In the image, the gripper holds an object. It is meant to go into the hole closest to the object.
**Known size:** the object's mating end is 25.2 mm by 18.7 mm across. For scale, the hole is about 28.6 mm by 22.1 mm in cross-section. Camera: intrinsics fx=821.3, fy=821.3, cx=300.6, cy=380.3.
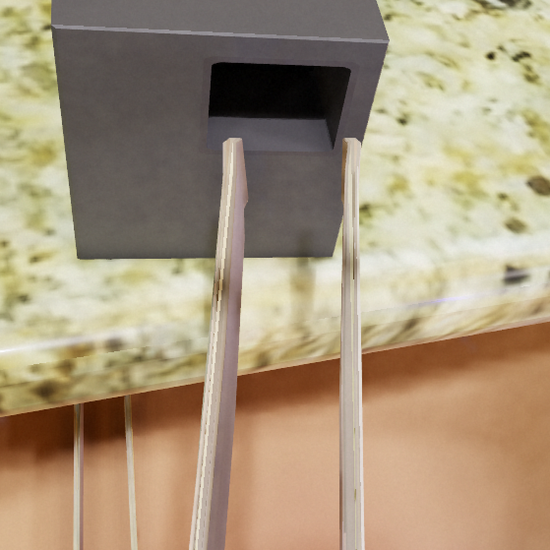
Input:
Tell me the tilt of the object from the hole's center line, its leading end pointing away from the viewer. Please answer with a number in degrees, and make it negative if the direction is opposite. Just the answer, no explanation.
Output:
0
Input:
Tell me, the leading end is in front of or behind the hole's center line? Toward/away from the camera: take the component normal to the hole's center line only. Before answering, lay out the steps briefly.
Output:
Leading end at (293, 170), hole at (276, 110)
Gap along the axis ≈ 23.0 mm
Pushed straight in, it lands at (277, 93)
Its miss has a component of 15.9 px toward the viewer
Scale that way ≈ 3.93 px/mm
Offset = 15.9 / 3.93 = 4.0 mm
So: in front
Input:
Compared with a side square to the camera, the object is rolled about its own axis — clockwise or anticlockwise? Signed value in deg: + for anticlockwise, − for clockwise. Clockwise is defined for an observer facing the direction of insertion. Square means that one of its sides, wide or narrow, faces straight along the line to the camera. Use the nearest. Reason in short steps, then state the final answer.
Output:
Across its leading end, its midline runs from (229, 170) to (358, 170)
Square to the camera, that would run from (229, 167) to (357, 173)
So it's rolled about 3° anticlockwise
So: 3
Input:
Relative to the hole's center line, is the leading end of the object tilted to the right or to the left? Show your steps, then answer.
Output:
Leading end at (293, 170)
50 mm back along its center line: (285, 393)
If it were straight, that would be at (337, 387)
The difference has a component of 52.7 px to the left
At about 6.25 px/mm, that's 52.7 / 6.25 = 8.4 mm
Its tail end leans asin(8.4 / 50) = 10° that way, so its leading end points to the right
So: right
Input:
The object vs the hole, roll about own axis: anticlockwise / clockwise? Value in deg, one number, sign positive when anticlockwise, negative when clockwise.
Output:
10
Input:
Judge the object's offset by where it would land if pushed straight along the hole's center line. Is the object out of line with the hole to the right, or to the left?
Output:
right
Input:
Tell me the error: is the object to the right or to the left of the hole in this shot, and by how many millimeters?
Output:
To the right, 1.0 millimeters
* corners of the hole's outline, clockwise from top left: (211, 61), (352, 67), (332, 152), (206, 149)
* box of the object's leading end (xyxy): [224, 134, 359, 203]
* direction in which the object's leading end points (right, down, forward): [0.02, -0.85, 0.52]
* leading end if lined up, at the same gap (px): (291, 186)
